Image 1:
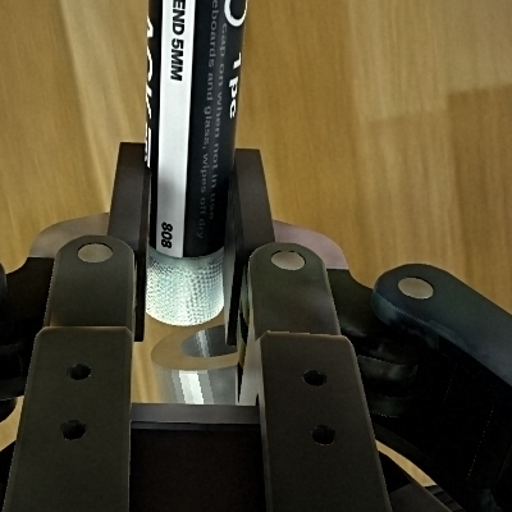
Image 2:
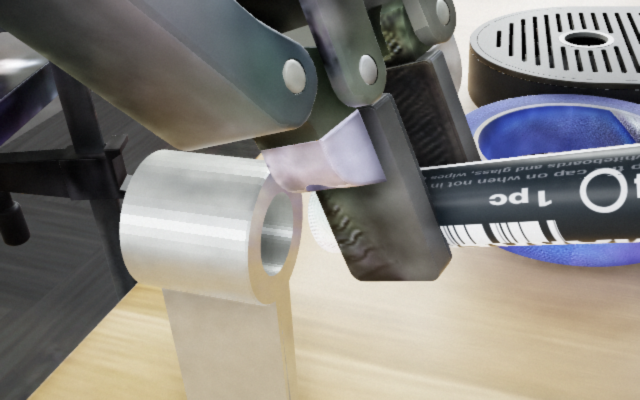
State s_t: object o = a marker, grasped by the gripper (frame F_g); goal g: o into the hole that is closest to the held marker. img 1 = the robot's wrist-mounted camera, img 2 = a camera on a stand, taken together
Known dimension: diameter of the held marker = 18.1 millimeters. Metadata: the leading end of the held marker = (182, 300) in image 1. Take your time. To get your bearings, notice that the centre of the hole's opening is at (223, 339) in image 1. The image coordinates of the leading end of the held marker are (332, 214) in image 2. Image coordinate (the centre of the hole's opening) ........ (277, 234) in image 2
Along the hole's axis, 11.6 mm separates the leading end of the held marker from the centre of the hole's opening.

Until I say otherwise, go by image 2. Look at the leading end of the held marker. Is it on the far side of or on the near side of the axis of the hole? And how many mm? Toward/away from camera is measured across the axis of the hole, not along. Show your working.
Image 2: leading end at (332, 214), hole at (277, 234)
Image 1: leading end at (182, 300), hole at (223, 339)
Let g be the gap along the axis, d the offset away from image 2's camera, and s the offset downward in image 2
s ≈ -6.3 mm
In image 2 it looks 12.2 mm out along the axis: 0.93 g + 0.36 d + 0.01 s = 12.2
In image 1 it looks -7.0 mm across the axis (right is positive): -0.79 d + 0.61 s = -7.0
Solving: g = 11.6 mm, d = 4.0 mm
=> far side, 4.0 mm
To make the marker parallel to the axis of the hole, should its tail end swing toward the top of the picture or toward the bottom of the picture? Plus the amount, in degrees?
down, 8 deg
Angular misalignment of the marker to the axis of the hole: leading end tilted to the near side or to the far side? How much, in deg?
far side, 24 deg
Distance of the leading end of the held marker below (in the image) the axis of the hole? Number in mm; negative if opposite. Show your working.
Leading end at (332, 214), hole at (277, 234)
Gap along the axis ≈ 11.6 mm
Pushed straight in, it lands at (287, 208)
Its miss has a component of 26.4 px toward the top of the picture
Scale that way ≈ 4.19 px/mm
Offset = 26.4 / 4.19 = 6.3 mm
=> -6.3
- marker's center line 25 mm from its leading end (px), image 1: (187, 200)
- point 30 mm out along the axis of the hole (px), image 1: (196, 210)
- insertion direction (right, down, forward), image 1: [0.20, 0.96, 0.20]
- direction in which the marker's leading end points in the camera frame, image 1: [-0.06, 0.85, 0.53]
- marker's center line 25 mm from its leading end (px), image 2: (422, 208)
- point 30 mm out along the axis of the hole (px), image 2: (402, 251)
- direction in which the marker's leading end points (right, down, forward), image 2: [-0.75, 0.07, 0.65]
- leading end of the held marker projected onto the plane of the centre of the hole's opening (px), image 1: (193, 349)
